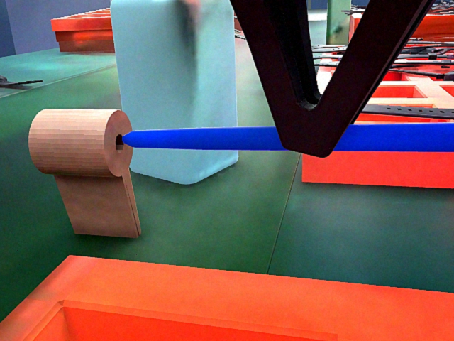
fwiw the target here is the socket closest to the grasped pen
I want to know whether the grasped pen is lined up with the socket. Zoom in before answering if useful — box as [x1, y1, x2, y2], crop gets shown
[100, 100, 200, 200]
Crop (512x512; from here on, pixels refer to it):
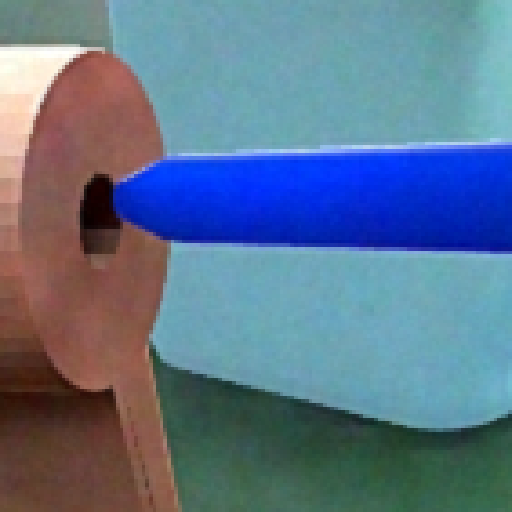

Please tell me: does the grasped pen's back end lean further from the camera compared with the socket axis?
no

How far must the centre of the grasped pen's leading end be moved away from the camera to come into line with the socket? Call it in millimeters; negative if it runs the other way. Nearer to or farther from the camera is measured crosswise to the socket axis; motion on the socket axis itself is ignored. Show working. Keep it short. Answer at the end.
Leading end at (126, 199), socket at (100, 221)
Gap along the axis ≈ 3.1 mm
Pushed straight in, it lands at (88, 198)
Its miss has a component of 12.3 px nearer to the camera
Scale that way ≈ 5.79 px/mm
Offset = 12.3 / 5.79 = 2.1 mm
Final answer: 2.1

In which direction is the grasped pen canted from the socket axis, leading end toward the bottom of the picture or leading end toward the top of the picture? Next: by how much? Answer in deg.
down, 1°

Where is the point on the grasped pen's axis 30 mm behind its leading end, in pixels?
(447, 197)

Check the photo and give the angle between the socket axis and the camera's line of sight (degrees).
64°

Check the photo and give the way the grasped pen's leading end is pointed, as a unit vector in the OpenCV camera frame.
[-0.86, -0.03, 0.50]

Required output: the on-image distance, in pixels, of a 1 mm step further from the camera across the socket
5.7

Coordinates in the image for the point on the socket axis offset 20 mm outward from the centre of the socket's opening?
(344, 227)

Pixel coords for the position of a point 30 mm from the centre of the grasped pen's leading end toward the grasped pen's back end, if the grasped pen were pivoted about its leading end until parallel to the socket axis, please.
(504, 208)
